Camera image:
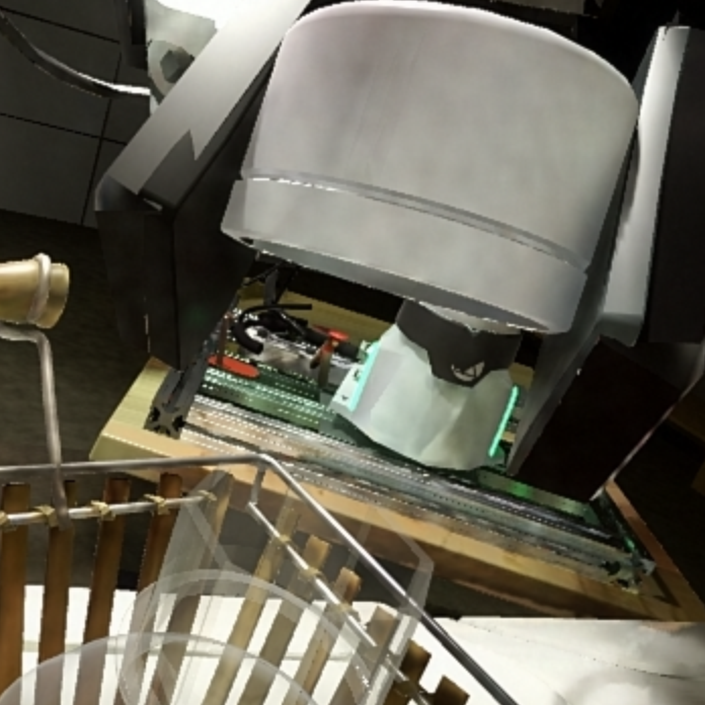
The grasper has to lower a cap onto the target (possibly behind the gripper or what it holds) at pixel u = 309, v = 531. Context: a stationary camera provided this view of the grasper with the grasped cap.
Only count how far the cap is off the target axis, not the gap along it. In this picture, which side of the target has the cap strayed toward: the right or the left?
It has strayed toward the left.

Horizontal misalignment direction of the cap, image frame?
left

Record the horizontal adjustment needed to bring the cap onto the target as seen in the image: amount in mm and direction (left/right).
1.4 mm right

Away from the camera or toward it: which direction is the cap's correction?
Away from the camera.

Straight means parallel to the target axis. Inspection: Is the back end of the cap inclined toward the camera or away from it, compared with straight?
The back end is inclined 15.0° away from the camera.
